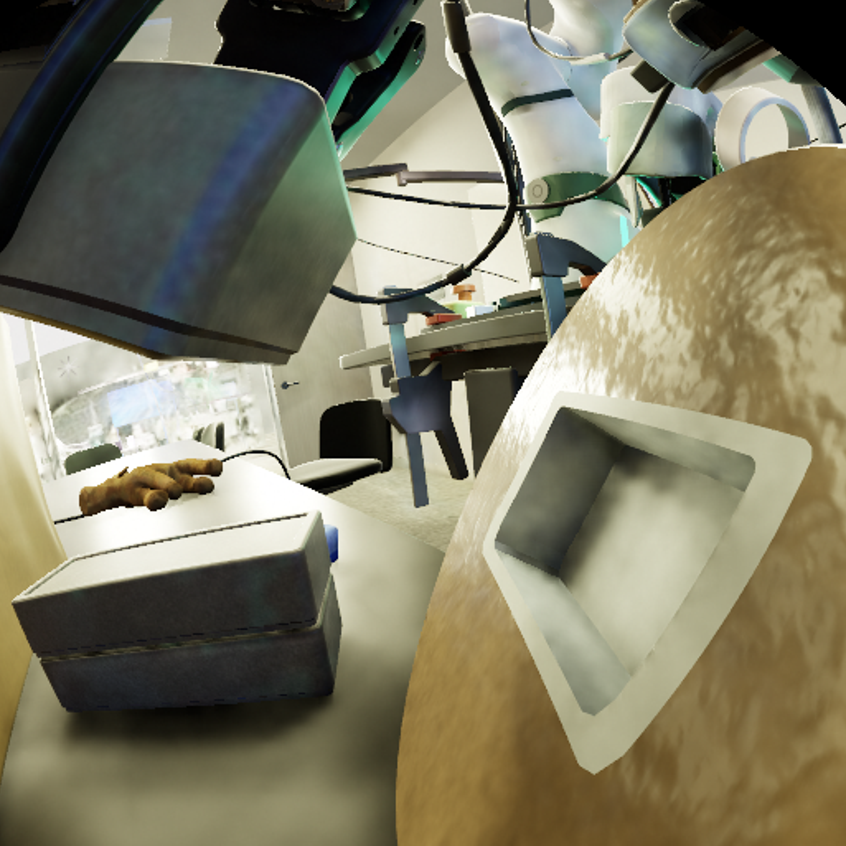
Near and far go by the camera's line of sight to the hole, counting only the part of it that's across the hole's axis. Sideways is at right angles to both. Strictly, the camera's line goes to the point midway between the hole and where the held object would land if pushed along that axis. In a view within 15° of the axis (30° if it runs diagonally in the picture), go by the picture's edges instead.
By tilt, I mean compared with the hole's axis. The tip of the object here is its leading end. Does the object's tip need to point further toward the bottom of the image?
No
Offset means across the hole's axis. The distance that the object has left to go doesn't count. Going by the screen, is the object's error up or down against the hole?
The error is up on the screen.
